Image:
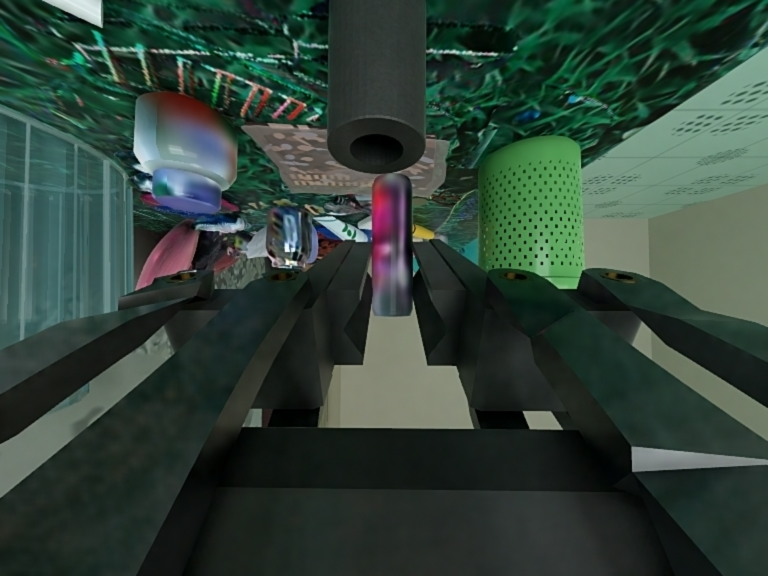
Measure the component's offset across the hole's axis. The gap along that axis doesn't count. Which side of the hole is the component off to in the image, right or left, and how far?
Right, 6.6 mm

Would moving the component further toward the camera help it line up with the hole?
Yes

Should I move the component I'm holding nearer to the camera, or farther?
I should move it nearer.
